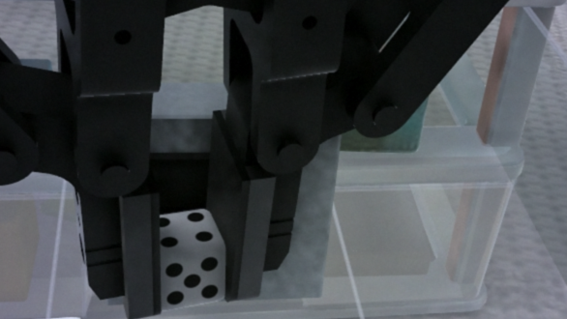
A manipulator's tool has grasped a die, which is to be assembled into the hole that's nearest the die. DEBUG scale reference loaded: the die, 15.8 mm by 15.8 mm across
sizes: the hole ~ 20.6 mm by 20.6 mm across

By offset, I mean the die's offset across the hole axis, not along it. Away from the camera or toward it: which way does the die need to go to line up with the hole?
toward

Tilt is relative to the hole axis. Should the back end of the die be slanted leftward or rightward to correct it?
It should be slanted leftward.

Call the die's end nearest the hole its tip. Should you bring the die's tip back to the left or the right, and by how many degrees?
The right, 12°

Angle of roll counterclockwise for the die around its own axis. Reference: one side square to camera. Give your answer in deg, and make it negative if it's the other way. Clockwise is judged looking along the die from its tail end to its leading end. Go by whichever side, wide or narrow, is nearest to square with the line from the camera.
-15

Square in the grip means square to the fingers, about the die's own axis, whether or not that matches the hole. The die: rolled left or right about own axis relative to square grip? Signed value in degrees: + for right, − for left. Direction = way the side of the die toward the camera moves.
0

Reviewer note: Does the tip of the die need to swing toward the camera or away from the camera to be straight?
The tip needs to swing 4° toward the camera.

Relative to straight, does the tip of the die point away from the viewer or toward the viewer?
away

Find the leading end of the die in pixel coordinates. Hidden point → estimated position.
(175, 238)

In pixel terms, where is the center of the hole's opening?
(173, 196)

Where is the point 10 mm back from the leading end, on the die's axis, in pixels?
(185, 264)

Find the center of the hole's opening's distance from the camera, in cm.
20.2 cm

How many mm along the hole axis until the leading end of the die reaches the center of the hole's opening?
8 mm

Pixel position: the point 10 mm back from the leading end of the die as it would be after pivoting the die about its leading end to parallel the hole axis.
(176, 268)

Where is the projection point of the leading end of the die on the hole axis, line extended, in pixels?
(173, 217)

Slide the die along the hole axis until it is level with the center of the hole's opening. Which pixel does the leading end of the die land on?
(175, 217)
